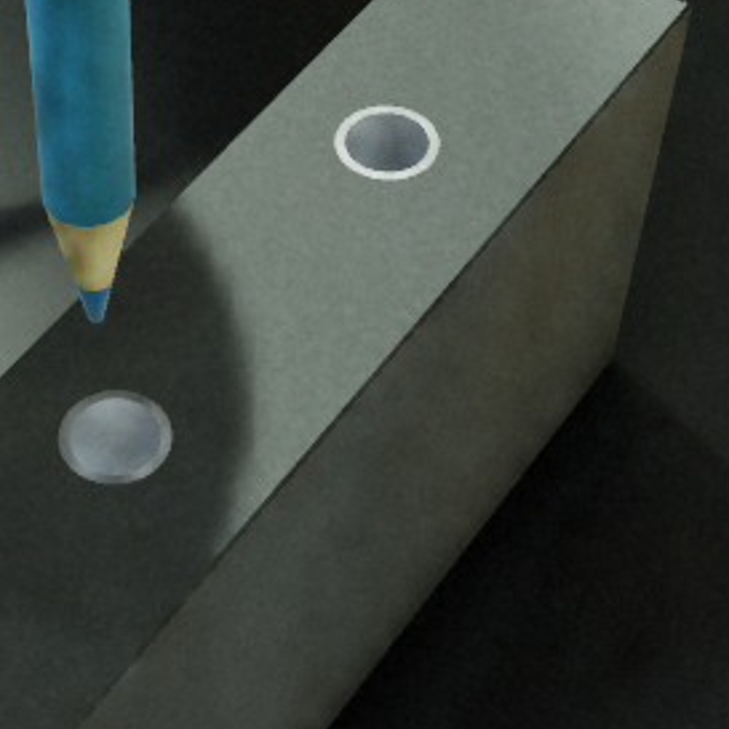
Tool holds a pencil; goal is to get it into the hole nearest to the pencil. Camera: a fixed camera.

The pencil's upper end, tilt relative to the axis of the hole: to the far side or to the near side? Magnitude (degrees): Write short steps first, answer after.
Leading end at (95, 319)
20 mm back along its center line: (85, 141)
If it were straight, that would be at (77, 150)
The difference has a component of 7.5 px to the far side
At about 9.78 px/mm, that's 7.5 / 9.78 = 0.8 mm
Its upper end leans asin(0.8 / 20) = 2° that way, so its leading end points to the near side
Answer: far side, 2 degrees

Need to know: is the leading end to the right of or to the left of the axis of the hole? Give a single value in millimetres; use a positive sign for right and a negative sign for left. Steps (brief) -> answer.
Leading end at (95, 319), hole at (114, 436)
Gap along the axis ≈ 16.0 mm
Pushed straight in, it lands at (108, 432)
Its miss has a component of 6.0 px left
Scale that way ≈ 11.41 px/mm
Offset = 6.0 / 11.41 = 0.5 mm
Answer: -0.5

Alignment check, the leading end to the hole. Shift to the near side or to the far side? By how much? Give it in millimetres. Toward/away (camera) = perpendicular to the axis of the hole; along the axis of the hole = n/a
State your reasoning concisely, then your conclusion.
Leading end at (95, 319), hole at (114, 436)
Gap along the axis ≈ 16.0 mm
Pushed straight in, it lands at (108, 432)
Its miss has a component of 4.7 px to the far side
Scale that way ≈ 9.39 px/mm
Offset = 4.7 / 9.39 = 0.5 mm
Answer: near side, 0.5 mm
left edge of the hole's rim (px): (68, 440)
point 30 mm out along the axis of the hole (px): (90, 208)
